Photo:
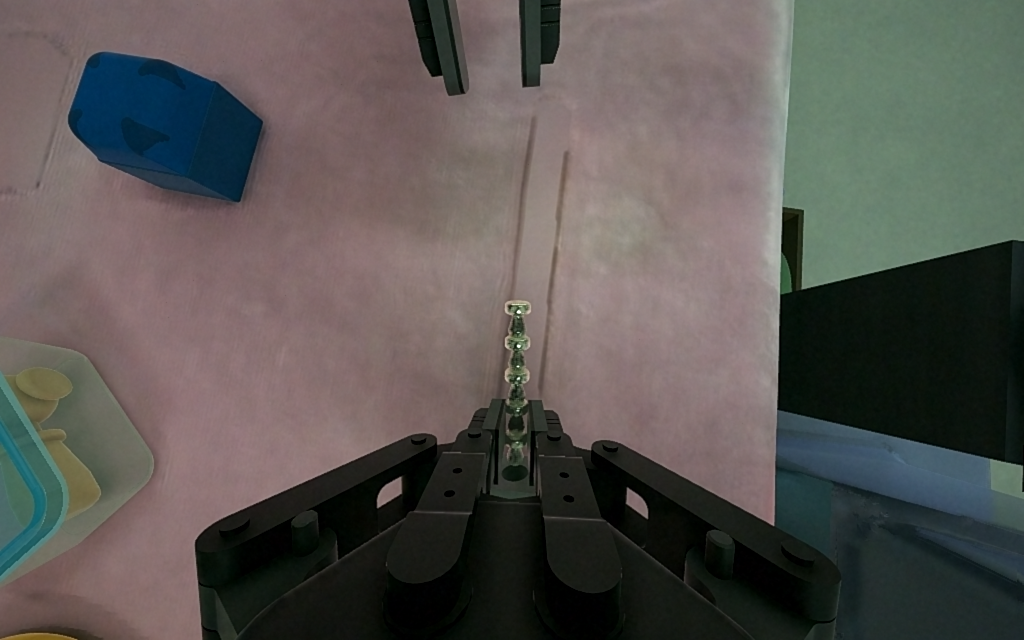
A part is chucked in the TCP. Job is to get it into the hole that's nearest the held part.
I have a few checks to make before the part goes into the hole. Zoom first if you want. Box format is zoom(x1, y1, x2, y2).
zoom(450, 360, 600, 510)
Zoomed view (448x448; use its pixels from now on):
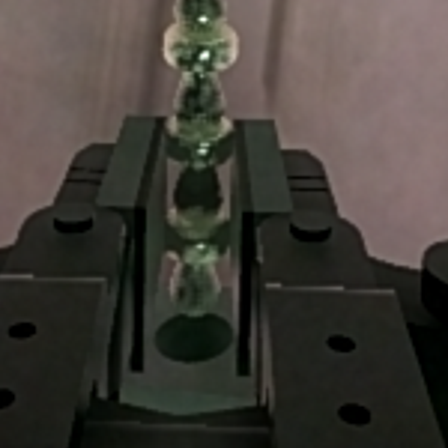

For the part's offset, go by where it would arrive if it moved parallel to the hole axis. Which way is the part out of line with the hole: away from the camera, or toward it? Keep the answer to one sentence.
It is out of line away from the camera.

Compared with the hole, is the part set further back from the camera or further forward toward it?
Further back

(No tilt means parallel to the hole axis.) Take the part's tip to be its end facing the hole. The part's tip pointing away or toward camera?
away

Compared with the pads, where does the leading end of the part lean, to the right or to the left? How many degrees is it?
0 degrees

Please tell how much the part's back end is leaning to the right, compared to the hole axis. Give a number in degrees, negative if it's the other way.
5

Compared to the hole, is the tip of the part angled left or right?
Left.

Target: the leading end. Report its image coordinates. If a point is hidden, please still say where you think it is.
(194, 305)

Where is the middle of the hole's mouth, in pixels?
(193, 336)

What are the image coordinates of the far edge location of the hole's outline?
(192, 311)

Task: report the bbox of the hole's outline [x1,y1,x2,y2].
[153, 311, 234, 363]

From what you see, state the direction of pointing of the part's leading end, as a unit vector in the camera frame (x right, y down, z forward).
[-0.01, 0.98, 0.21]

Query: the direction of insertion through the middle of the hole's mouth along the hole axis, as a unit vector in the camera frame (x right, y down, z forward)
[0.07, 0.99, 0.15]

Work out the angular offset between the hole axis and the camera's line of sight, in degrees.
55 degrees

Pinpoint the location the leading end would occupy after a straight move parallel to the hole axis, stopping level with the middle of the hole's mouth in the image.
(195, 316)

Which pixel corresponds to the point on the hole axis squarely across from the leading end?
(192, 324)
